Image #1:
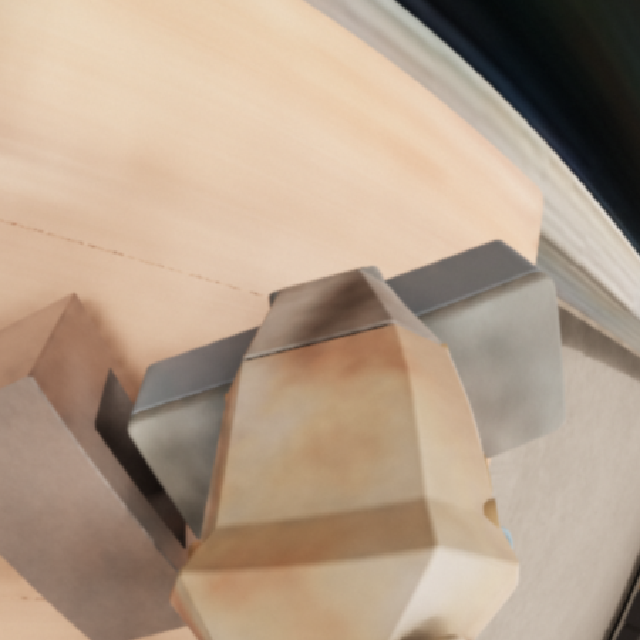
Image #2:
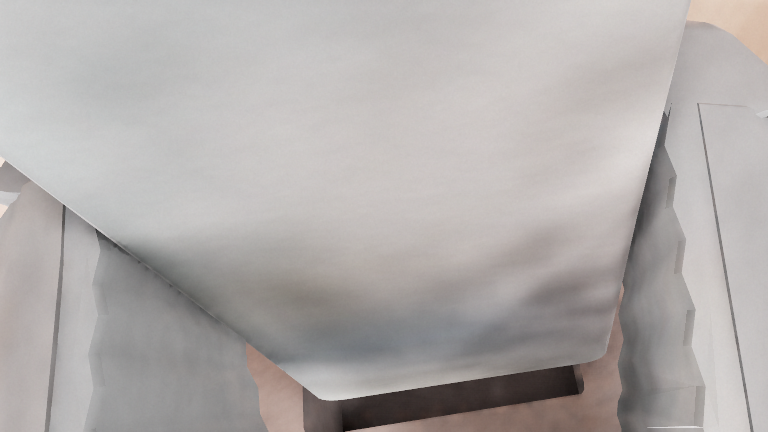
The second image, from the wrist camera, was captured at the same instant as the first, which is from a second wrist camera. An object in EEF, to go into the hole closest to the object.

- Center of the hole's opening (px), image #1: (146, 459)
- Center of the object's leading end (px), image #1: (170, 457)
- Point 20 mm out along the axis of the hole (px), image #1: (203, 437)
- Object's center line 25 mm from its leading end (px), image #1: (242, 437)
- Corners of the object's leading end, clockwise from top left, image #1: (143, 367), (206, 477), (199, 545), (122, 429)
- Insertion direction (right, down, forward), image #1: [-0.91, 0.41, 0.08]
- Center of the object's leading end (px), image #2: (448, 298)
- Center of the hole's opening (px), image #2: (430, 332)
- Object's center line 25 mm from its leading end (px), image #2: (431, 250)
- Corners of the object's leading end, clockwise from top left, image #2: (316, 244), (563, 200), (601, 362), (327, 403)
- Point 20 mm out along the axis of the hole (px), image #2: (409, 288)
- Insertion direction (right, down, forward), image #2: [0.24, 0.52, 0.82]
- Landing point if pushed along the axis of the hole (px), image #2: (453, 311)
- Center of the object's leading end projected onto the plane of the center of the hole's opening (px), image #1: (154, 463)

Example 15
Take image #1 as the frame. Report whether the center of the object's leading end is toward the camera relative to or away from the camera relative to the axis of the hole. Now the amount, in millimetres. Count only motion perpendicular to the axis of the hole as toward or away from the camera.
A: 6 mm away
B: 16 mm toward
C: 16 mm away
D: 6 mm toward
A

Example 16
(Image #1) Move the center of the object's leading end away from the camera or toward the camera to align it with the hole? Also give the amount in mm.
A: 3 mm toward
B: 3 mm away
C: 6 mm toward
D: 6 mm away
C

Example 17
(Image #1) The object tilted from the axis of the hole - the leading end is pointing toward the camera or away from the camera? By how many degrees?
5 degrees away

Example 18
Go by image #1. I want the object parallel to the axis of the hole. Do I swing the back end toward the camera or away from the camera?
Away

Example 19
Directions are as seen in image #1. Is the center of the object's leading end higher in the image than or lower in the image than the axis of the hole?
Lower

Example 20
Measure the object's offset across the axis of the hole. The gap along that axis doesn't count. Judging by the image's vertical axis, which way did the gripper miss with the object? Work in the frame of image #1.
Down

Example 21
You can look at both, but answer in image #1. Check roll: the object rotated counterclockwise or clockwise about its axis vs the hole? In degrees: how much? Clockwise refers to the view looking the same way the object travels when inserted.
0 degrees

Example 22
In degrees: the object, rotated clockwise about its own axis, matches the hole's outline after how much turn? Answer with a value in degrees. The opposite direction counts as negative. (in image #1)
0
